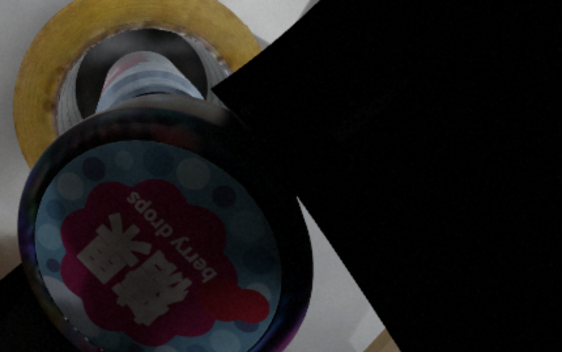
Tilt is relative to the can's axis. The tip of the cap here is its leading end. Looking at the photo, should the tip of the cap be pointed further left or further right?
It should be pointed further left.

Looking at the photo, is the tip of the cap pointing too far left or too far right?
It's pointing too far right.

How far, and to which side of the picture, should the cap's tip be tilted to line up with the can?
18° to the left

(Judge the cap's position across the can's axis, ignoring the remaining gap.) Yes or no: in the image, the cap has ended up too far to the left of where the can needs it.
Yes

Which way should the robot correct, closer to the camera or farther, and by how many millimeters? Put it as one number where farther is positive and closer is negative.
+2.9 mm

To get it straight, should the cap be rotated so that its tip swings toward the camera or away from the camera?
Toward the camera

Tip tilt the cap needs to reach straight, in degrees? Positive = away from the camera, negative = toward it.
-11°

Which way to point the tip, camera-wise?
Toward the camera.
